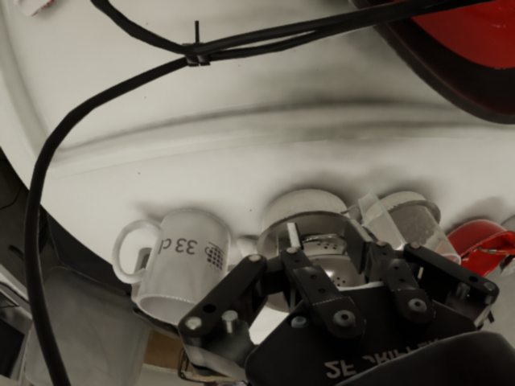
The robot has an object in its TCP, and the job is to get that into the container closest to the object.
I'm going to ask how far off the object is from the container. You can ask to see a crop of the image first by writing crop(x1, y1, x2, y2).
crop(210, 150, 370, 310)
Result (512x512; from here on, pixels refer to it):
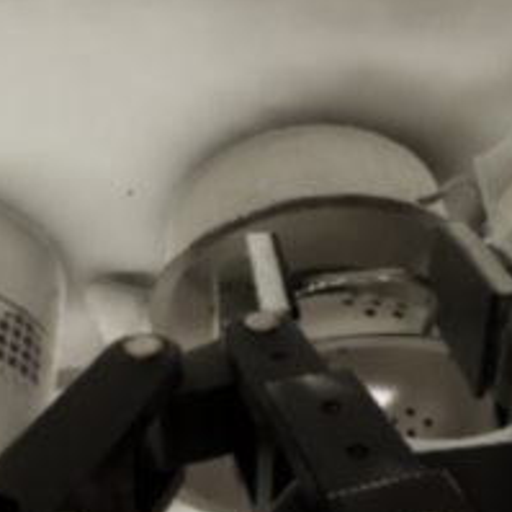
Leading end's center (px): (317, 328)
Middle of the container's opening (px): (317, 313)
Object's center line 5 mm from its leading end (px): (319, 342)
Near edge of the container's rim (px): (302, 212)
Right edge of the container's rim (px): (465, 287)
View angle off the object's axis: 53.7°
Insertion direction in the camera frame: [0.02, -0.66, 0.75]
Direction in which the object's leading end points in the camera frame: [0.02, -0.63, 0.78]
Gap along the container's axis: 5.6 mm
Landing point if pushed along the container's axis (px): (314, 313)
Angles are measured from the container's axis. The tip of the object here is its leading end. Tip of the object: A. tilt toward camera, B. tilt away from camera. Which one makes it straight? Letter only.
A
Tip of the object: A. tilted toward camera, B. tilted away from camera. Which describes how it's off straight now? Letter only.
B
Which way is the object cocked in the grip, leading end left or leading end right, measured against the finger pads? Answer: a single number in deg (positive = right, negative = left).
0.2
